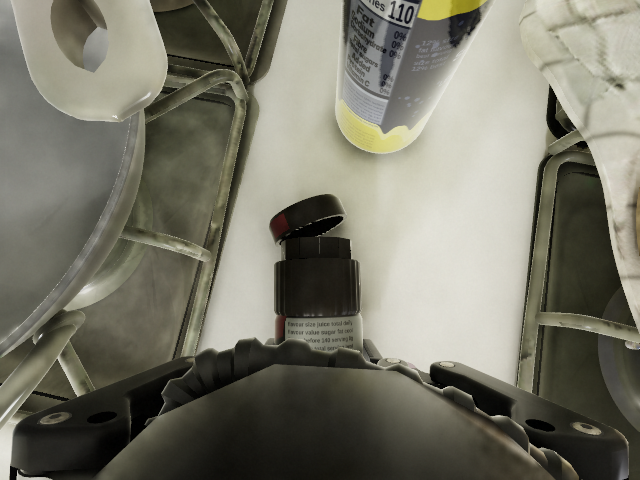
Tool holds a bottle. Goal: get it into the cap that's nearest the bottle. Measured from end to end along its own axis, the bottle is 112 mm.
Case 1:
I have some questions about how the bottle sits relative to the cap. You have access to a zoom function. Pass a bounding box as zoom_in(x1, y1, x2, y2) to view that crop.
zoom_in(200, 170, 450, 420)
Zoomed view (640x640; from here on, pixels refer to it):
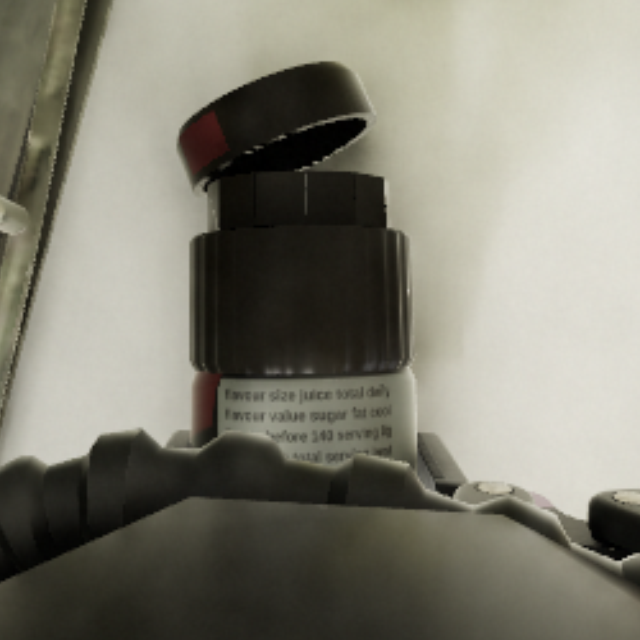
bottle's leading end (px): (299, 184)
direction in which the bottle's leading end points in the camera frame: [-0.02, -0.99, 0.15]
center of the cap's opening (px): (286, 157)
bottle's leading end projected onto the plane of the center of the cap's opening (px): (283, 148)

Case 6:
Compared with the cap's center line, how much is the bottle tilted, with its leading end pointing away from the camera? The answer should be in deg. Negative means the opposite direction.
0

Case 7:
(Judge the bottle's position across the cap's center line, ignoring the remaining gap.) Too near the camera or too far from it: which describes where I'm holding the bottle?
Too near the camera.

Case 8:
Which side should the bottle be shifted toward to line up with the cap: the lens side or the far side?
the far side

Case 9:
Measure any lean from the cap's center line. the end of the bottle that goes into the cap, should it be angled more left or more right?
left
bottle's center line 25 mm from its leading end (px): (301, 313)
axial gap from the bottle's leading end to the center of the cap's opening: 7.9 mm
